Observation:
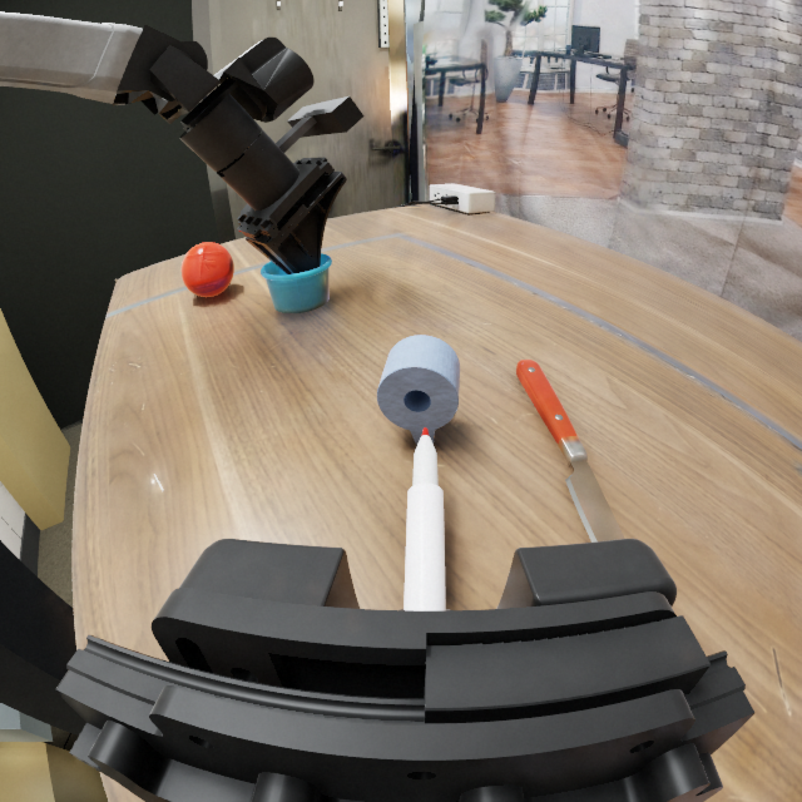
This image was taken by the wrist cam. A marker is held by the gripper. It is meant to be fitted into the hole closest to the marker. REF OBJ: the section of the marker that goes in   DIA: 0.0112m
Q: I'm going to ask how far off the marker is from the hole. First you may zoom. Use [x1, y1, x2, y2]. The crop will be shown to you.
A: [320, 360, 480, 520]
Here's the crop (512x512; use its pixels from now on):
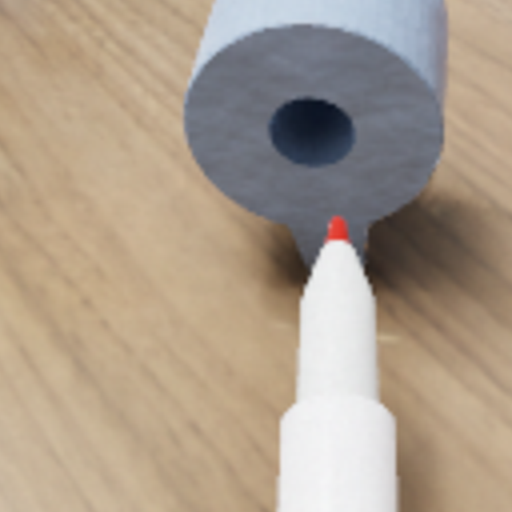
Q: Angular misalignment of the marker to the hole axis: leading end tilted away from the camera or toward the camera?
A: toward
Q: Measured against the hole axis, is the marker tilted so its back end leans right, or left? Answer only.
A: right
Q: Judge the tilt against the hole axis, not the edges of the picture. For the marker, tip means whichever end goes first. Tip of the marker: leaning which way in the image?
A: Left
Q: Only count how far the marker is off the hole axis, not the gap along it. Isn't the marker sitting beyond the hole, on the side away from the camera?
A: Yes
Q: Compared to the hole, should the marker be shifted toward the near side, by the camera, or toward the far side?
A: Toward the near side, 2.3 mm.
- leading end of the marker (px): [337, 217]
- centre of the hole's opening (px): [311, 133]
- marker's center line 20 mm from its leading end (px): [338, 319]
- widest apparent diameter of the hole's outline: 87 px
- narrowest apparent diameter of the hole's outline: 68 px
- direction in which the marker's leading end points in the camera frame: [0.04, -0.71, 0.70]
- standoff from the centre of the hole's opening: 17.3 mm
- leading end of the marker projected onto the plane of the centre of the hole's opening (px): [347, 149]
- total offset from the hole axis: 6.7 mm
